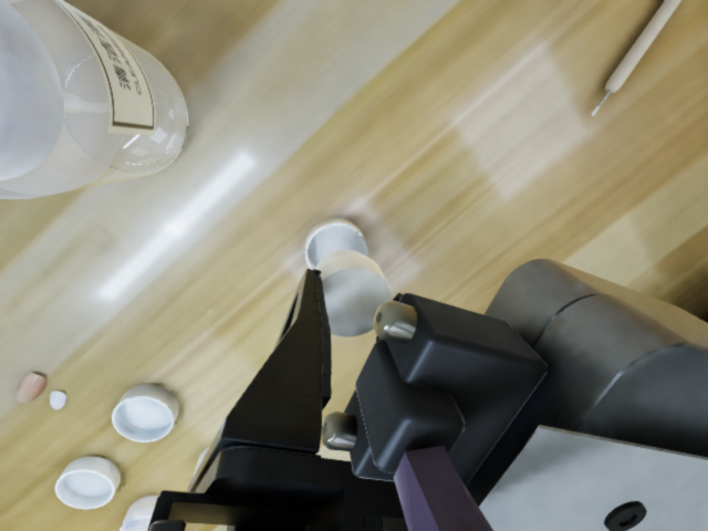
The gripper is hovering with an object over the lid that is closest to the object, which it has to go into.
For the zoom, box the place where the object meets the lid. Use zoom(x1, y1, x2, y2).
zoom(260, 190, 400, 330)
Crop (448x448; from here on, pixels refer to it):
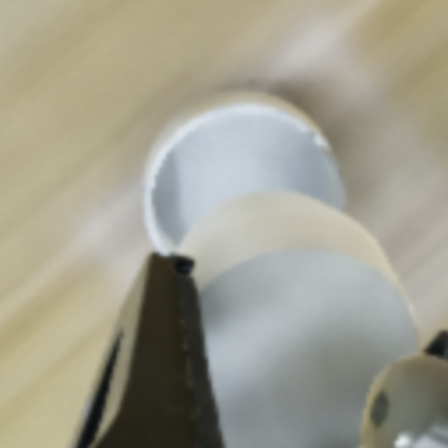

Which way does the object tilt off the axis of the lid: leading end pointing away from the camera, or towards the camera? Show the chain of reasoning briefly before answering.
If it were straight, the object would be seen about 23° from end-on
It's seen about 28° from end-on
Its back end leans 28 - 23 = 5° away from the camera, so its leading end points towards the camera
=> Towards

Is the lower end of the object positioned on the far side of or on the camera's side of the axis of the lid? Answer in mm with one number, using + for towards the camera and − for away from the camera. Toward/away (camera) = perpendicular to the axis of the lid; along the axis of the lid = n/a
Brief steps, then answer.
Leading end at [267, 282], lid at [245, 203]
Gap along the axis ≈ 27.6 mm
Pushed straight in, it lands at [248, 218]
Its miss has a component of 15.5 px away from the camera
Scale that way ≈ 5.66 px/mm
Offset = 15.5 / 5.66 = 2.7 mm
=> -2.7
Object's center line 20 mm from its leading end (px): [289, 350]
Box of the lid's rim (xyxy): [152, 112, 336, 289]
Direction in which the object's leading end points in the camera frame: [-0.17, -0.42, 0.89]
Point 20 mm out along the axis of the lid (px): [258, 246]
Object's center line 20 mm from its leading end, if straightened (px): [285, 340]
